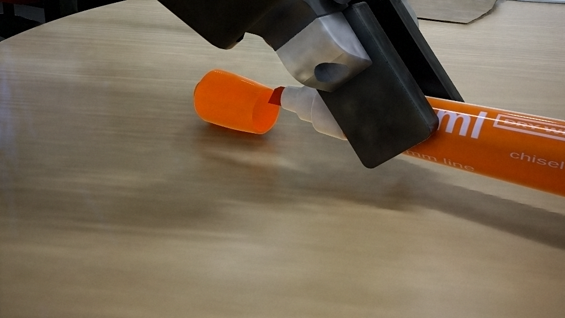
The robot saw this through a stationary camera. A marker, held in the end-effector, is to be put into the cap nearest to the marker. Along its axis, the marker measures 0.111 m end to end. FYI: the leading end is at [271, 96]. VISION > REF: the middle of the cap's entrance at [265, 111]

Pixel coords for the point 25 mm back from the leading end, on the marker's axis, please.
[341, 112]

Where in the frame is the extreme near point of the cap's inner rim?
[253, 108]

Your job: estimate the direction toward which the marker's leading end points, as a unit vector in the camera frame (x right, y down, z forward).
[-0.83, -0.24, 0.50]

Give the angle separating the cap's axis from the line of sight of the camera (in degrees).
53°

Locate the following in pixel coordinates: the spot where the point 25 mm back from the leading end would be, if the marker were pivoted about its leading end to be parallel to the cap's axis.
[337, 115]

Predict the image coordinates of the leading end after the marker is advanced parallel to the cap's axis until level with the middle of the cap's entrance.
[266, 95]

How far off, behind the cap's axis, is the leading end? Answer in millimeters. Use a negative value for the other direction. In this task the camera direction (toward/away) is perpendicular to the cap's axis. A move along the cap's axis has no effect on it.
-1.9

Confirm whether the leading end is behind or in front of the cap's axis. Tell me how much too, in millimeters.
In front, 1.9 mm

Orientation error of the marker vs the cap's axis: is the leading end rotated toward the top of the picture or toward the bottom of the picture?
Down

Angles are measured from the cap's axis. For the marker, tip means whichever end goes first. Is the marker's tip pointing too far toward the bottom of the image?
Yes

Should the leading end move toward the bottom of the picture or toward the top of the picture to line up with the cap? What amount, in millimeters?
Down, 4.9 mm

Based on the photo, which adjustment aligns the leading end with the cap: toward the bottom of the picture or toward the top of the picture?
Down

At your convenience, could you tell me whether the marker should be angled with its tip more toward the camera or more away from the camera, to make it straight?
Away

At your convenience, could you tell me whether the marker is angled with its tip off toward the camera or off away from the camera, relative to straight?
Toward

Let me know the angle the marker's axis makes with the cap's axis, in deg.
5°
